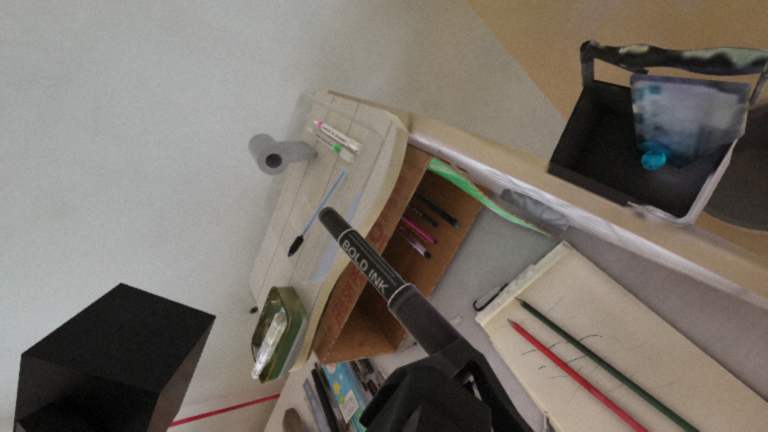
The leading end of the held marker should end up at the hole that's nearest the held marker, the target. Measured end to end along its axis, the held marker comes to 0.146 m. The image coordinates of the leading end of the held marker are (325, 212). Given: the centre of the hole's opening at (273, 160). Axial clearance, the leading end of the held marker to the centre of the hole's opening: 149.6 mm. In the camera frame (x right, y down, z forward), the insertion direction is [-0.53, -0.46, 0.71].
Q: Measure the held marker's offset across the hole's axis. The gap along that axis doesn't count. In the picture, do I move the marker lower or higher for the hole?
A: Move it lower in the picture.

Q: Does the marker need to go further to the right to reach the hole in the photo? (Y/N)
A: N

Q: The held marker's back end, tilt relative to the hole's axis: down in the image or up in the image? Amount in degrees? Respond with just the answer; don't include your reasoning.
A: down, 9°

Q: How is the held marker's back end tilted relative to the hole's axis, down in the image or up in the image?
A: down

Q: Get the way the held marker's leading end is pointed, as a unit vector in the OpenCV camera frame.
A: [-0.61, -0.55, 0.56]

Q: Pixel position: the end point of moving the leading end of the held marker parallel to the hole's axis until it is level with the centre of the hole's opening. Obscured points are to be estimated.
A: (275, 153)
